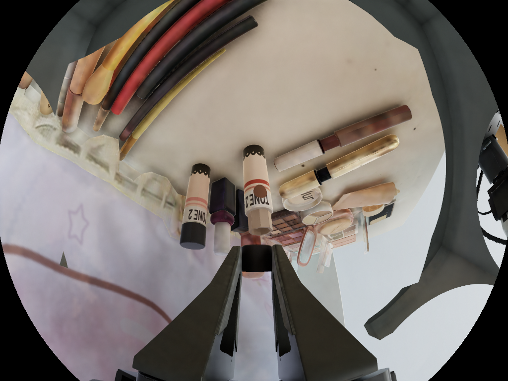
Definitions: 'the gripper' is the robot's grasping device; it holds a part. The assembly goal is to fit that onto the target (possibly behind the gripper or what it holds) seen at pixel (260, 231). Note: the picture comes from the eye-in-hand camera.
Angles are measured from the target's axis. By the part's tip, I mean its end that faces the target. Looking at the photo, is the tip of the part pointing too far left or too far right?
It's pointing too far right.

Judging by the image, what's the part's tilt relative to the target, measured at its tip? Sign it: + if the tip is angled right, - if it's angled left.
4°

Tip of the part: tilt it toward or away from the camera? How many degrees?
Away, 9°

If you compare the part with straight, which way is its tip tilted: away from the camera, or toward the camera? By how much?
Toward the camera, 9 degrees
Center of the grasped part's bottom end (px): x=256, y=246
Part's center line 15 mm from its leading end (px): x=257, y=270
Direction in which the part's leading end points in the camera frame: [0.00, -0.90, 0.43]

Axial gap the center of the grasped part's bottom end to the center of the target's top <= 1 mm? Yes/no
No
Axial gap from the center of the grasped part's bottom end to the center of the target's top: 9.0 mm
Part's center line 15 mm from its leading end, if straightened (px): x=258, y=269
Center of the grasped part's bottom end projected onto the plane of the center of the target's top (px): x=255, y=233
